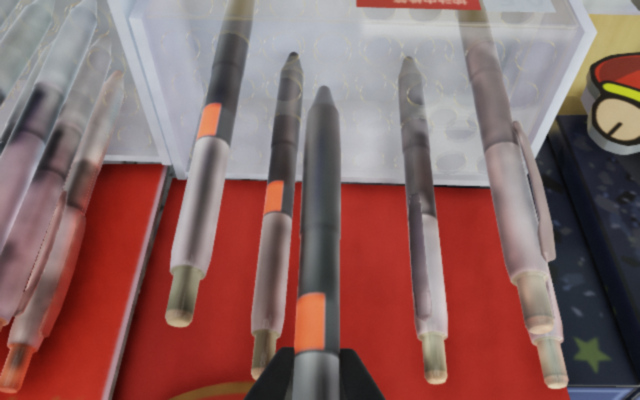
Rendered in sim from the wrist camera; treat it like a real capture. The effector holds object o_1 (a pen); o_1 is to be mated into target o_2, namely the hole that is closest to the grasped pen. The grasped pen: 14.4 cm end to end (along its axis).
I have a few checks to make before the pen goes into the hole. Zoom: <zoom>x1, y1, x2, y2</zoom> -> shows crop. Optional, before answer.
<zoom>260, 10, 410, 160</zoom>
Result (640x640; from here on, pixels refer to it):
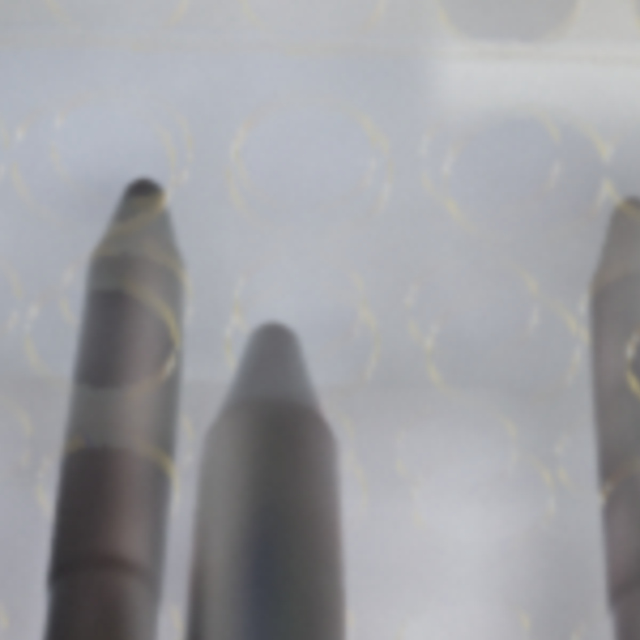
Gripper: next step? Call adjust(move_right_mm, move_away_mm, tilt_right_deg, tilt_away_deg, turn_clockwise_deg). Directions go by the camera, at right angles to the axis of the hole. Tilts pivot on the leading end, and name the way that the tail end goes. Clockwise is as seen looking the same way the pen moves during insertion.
adjust(2.6, -2.3, 0, -1, 0)
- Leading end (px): (273, 333)
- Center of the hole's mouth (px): (309, 178)
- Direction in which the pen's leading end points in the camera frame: [0.02, -0.78, 0.62]
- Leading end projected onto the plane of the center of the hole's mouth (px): (277, 202)
